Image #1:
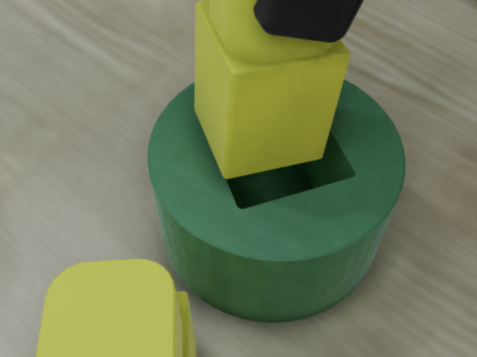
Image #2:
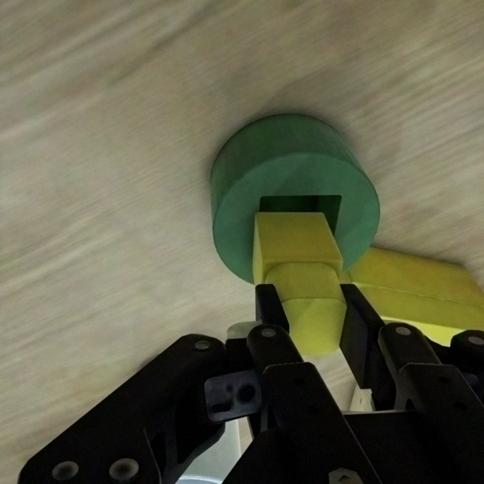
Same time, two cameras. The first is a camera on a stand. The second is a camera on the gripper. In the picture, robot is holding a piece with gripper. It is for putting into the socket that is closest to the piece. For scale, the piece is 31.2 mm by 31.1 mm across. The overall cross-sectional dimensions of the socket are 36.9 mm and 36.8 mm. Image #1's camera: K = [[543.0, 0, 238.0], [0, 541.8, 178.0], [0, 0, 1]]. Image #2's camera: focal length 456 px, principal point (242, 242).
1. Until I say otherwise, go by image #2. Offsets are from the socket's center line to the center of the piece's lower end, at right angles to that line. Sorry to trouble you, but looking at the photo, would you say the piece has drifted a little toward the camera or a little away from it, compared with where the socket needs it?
away
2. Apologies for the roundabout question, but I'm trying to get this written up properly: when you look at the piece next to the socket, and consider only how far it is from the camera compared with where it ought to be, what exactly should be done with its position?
Move it closer to the camera
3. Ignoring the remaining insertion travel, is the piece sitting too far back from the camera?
Yes.
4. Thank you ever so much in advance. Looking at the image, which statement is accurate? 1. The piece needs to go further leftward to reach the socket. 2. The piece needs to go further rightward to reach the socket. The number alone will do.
2
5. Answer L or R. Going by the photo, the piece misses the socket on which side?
L
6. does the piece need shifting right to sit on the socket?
yes
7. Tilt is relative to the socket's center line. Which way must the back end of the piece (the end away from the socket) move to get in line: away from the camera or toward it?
Away from the camera
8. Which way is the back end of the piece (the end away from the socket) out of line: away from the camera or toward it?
Toward it
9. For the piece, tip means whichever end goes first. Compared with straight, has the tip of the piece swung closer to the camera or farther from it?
farther
